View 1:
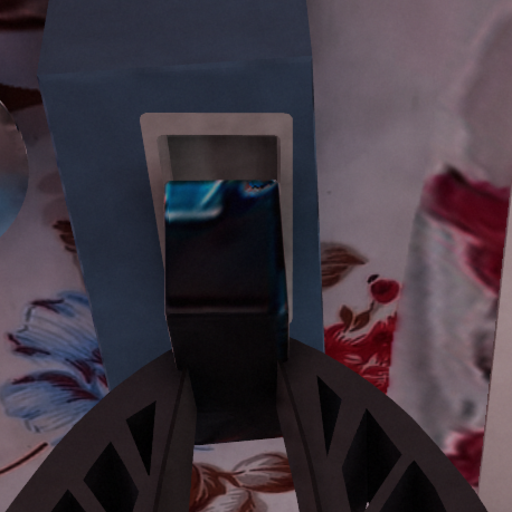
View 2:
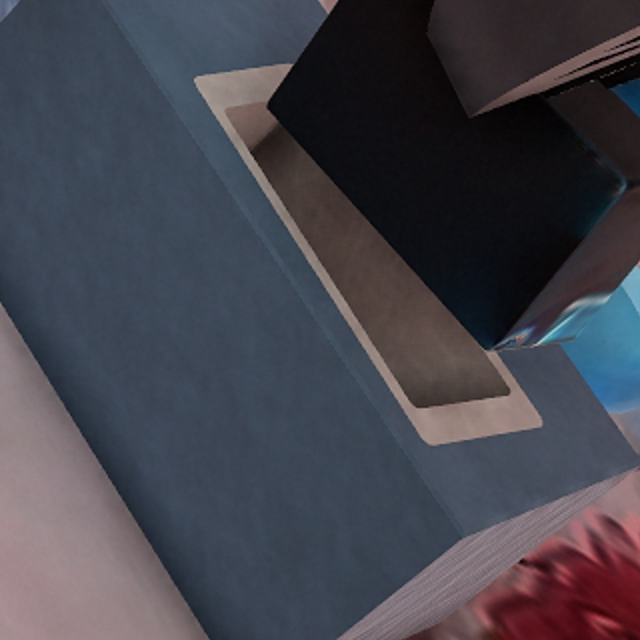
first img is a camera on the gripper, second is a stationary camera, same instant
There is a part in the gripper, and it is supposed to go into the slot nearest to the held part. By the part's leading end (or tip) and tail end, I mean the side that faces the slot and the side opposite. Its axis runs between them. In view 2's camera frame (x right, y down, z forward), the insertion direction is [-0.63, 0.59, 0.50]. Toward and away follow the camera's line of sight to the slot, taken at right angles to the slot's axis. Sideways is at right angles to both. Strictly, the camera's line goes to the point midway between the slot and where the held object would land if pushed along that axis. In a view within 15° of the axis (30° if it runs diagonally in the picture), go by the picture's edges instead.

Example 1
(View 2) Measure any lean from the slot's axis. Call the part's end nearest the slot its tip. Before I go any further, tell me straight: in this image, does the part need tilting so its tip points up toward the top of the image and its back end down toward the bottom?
Yes
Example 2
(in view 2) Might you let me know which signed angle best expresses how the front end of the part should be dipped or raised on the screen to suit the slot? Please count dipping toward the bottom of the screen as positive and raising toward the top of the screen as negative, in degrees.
-9.3°
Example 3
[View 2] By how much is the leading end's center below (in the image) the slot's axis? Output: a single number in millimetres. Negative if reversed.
2
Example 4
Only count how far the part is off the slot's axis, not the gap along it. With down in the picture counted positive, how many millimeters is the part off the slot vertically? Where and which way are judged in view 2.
2 mm
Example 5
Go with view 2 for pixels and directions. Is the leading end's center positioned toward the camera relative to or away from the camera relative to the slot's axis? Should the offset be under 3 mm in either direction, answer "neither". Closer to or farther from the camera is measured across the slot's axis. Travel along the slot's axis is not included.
neither
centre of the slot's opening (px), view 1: (228, 228)
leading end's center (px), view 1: (230, 251)
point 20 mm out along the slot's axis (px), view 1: (230, 311)
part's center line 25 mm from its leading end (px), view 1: (236, 377)
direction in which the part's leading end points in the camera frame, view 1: [-0.05, -0.78, 0.62]
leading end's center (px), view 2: (411, 223)
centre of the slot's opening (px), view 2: (362, 250)
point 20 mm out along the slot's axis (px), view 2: (475, 146)
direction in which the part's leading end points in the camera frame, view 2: [-0.53, 0.72, 0.45]
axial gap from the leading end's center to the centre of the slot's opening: 8 mm
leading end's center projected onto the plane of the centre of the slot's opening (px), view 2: (368, 262)
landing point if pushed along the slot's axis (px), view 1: (229, 221)
